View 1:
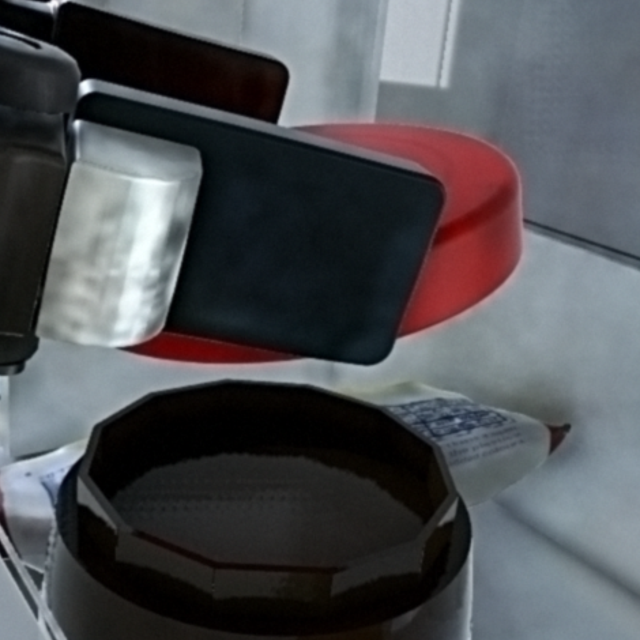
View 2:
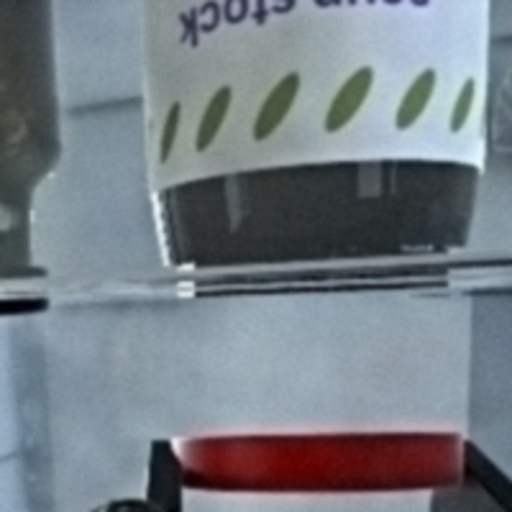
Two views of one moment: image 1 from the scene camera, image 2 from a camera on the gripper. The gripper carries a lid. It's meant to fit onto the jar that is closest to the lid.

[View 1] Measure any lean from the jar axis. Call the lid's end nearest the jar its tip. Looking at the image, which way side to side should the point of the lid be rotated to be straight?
Left

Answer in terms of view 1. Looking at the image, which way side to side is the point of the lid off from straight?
Right

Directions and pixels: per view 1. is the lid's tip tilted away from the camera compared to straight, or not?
yes
